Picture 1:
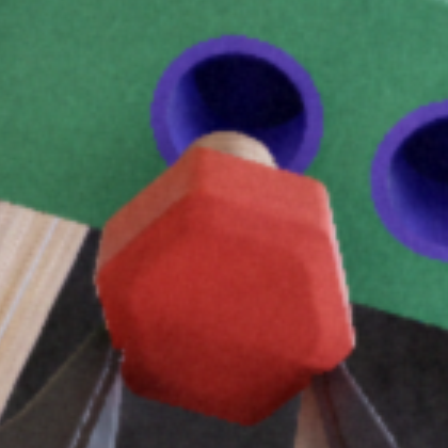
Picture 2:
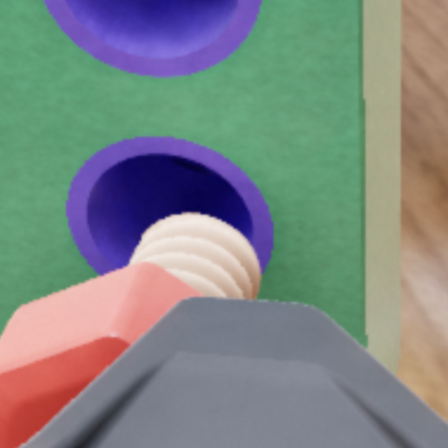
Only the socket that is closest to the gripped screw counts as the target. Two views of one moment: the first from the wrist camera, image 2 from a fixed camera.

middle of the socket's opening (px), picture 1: [236, 120]
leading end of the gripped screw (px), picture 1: [225, 177]
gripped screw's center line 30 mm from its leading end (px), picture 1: [224, 296]
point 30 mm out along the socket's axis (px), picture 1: [198, 216]
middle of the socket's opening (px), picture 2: [169, 225]
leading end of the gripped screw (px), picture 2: [199, 265]
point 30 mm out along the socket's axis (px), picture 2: [96, 427]
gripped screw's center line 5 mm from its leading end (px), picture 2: [187, 292]
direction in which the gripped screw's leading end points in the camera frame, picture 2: [0.22, -0.55, 0.81]
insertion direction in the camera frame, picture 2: [0.21, -0.65, 0.73]
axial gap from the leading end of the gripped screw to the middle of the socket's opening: 7.2 mm
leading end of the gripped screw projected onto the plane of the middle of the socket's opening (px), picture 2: [214, 221]
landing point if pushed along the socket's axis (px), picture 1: [233, 156]

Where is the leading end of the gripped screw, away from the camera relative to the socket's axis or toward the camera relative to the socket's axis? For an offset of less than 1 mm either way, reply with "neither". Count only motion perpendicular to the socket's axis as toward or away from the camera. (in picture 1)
away

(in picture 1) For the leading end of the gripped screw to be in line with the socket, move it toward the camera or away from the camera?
toward

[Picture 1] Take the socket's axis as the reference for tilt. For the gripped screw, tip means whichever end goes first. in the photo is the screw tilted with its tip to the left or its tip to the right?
left

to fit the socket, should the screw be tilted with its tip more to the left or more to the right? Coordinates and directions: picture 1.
right

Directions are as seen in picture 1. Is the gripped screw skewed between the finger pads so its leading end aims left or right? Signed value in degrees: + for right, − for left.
-2

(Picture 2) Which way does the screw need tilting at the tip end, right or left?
Left

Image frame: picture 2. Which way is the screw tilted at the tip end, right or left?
Right

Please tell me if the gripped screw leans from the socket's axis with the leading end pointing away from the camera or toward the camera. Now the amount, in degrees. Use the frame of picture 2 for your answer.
away, 7°

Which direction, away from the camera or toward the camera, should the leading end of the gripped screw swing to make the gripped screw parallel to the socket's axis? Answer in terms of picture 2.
toward
